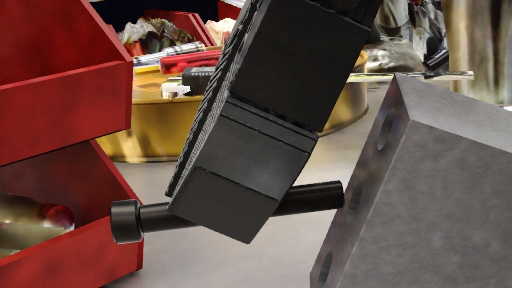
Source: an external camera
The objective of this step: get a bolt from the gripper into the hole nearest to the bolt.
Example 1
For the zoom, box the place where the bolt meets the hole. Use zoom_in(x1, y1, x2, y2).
zoom_in(260, 140, 380, 260)
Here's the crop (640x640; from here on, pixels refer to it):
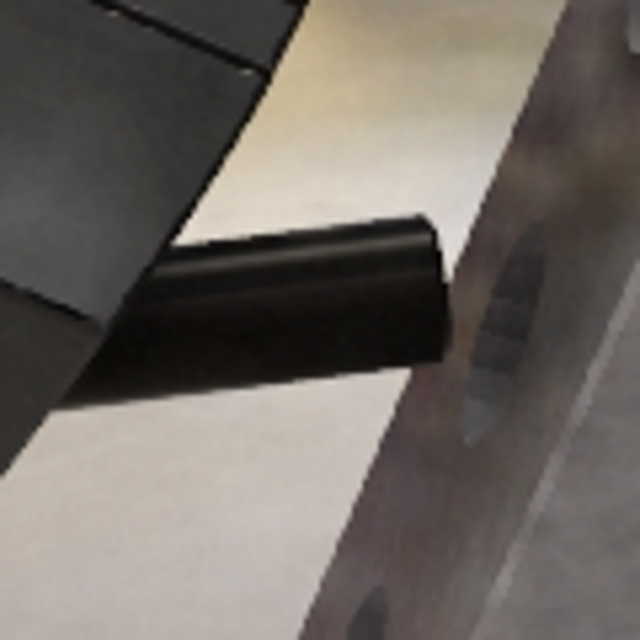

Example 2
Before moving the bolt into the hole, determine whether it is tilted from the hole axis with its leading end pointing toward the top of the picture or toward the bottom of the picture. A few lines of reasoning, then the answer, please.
Leading end at (440, 287)
10 mm back along its center line: (264, 310)
If it were straight, that would be at (272, 233)
The difference has a component of 75.9 px toward the bottom of the picture
At about 17.85 px/mm, that's 75.9 / 17.85 = 4.3 mm
Its rear end leans asin(4.3 / 10) = 25° that way, so its leading end points toward the top of the picture
Final answer: up

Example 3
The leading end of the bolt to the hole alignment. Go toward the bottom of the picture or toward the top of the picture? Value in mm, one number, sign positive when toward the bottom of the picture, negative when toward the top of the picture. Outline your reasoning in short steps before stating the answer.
Leading end at (440, 287), hole at (503, 331)
Gap along the axis ≈ 3.5 mm
Pushed straight in, it lands at (499, 306)
Its miss has a component of 22.2 px toward the top of the picture
Scale that way ≈ 17.9 px/mm
Offset = 22.2 / 17.9 = 1.2 mm
Final answer: +1.2

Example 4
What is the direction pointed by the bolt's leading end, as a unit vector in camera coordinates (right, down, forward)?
[0.99, -0.12, 0.03]

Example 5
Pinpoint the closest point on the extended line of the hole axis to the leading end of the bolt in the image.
(444, 312)
